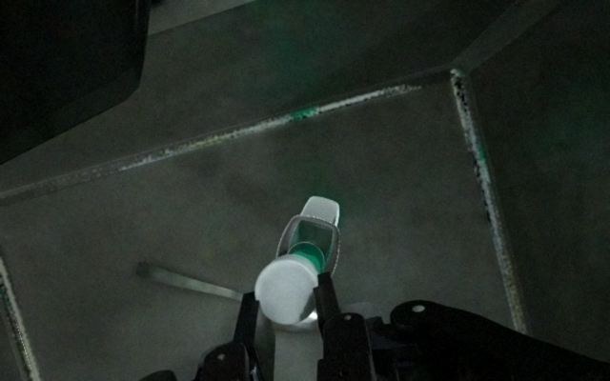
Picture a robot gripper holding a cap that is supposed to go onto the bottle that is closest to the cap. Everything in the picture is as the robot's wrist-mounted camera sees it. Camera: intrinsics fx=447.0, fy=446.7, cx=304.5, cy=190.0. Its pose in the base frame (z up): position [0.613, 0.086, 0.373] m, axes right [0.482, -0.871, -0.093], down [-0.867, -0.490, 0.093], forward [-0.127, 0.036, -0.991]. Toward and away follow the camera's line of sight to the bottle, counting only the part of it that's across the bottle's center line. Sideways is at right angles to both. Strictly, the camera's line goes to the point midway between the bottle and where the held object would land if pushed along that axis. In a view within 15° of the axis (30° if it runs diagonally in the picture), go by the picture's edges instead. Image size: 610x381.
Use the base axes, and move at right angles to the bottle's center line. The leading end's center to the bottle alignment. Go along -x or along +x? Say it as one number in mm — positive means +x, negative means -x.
-6.7
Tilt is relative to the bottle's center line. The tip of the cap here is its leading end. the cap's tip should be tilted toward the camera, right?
yes
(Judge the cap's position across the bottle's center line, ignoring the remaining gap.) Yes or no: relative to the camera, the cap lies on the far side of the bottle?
No
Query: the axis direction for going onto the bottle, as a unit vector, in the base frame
[0.00, 0.00, -1.00]
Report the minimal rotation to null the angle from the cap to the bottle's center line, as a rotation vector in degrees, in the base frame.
[3, -7, 0]
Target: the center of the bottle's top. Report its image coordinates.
(302, 269)
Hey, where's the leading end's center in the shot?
(291, 283)
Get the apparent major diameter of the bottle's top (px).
40 px
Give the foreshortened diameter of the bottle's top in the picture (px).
39 px
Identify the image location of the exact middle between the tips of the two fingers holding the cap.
(293, 303)
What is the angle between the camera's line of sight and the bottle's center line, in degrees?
16°
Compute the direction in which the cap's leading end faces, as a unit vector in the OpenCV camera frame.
[0.08, 0.04, 1.00]
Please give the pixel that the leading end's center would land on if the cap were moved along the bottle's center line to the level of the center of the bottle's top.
(303, 254)
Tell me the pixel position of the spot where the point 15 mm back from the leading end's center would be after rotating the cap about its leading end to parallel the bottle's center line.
(286, 296)
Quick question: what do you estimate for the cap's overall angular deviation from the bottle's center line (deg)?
8°
